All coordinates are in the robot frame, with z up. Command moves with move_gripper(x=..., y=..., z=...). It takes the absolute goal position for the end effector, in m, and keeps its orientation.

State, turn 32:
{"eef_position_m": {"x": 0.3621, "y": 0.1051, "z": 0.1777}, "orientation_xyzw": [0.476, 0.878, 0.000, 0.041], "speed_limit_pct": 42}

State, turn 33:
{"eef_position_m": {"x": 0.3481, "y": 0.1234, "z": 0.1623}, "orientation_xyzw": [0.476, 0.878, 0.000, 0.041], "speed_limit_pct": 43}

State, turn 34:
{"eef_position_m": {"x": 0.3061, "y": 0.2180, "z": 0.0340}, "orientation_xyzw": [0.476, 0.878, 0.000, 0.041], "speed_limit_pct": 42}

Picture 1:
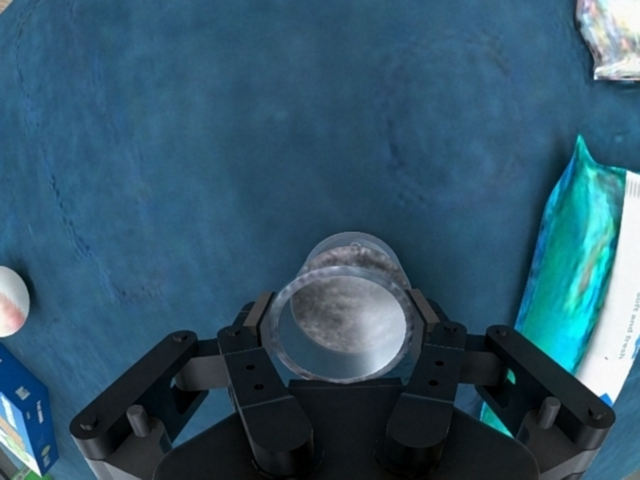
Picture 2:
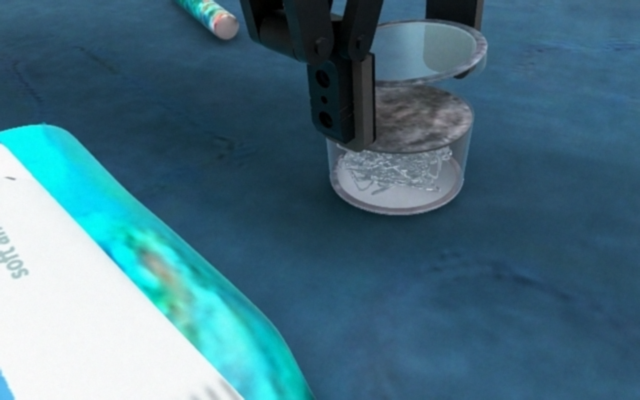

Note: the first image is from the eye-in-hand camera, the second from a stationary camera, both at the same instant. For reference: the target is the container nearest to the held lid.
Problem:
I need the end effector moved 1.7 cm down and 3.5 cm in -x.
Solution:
move_gripper(x=0.2711, y=0.2180, z=0.0170)

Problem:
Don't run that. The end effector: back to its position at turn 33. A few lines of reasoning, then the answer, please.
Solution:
Now at {"x": 0.3061, "y": 0.2180, "z": 0.0340}
Move by {"x": 0.0420, "y": -0.0946, "z": 0.1283}
x: 0.3061 + 0.0420 = 0.3481
y: 0.2180 - 0.0946 = 0.1234
z: 0.0340 + 0.1283 = 0.1623
=> move_gripper(x=0.3481, y=0.1234, z=0.1623)

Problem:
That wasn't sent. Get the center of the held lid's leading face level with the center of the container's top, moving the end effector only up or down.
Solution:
move_gripper(x=0.3061, y=0.2180, z=0.0146)
